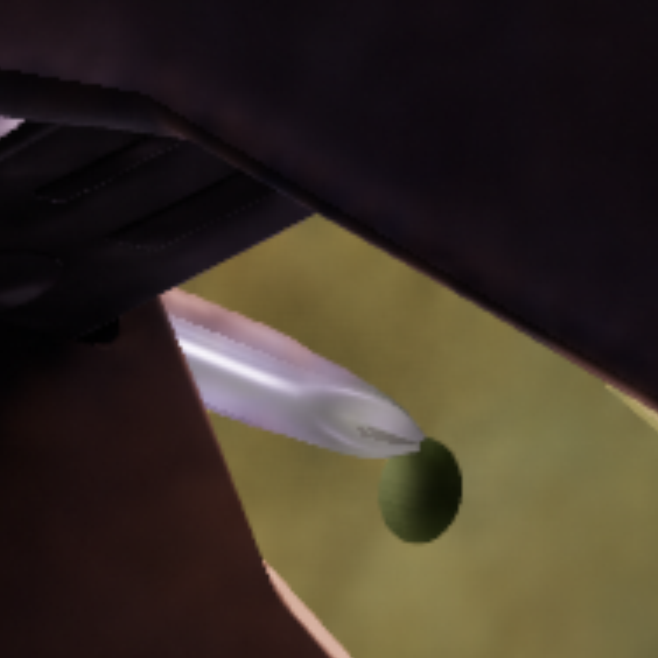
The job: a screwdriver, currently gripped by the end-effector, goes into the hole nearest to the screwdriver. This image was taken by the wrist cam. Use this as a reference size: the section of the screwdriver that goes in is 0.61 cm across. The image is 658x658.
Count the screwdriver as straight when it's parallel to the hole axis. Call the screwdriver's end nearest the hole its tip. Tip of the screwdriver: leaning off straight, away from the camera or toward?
Toward

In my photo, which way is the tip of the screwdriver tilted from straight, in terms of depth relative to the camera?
Toward the camera

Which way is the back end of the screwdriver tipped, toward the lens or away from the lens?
Away from the lens

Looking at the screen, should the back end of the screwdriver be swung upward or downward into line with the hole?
downward

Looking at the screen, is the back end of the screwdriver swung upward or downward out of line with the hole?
upward

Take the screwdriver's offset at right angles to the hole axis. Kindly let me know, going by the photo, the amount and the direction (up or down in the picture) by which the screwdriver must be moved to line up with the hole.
Down, 3.0 mm

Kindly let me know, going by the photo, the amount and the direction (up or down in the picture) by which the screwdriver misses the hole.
Up, 3.0 mm
